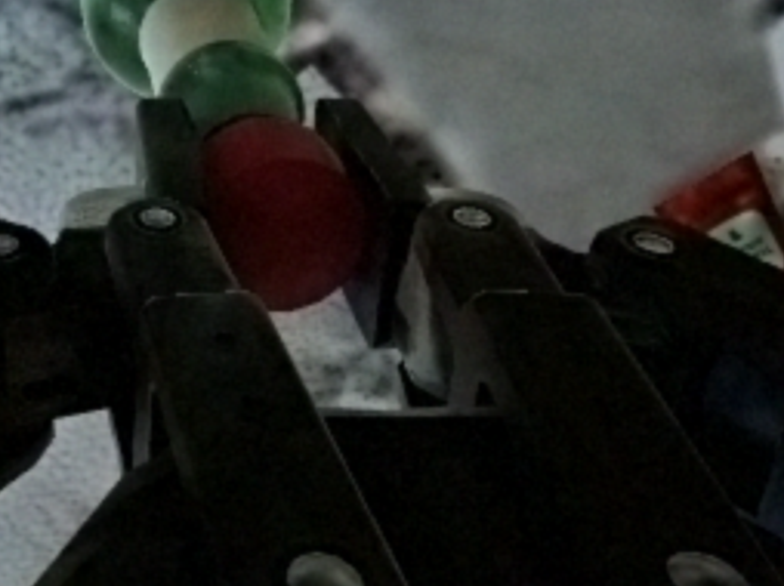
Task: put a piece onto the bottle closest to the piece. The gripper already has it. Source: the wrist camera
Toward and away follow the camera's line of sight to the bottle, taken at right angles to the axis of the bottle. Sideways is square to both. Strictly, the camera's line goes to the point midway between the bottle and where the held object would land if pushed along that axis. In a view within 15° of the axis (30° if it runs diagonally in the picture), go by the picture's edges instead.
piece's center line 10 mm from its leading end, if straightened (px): (275, 221)
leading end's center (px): (261, 187)
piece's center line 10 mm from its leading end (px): (274, 221)
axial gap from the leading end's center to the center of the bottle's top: 11 mm
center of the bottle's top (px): (250, 164)
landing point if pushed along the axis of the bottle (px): (248, 153)
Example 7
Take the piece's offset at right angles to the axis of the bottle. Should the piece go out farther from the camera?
Yes
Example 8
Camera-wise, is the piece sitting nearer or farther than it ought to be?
nearer
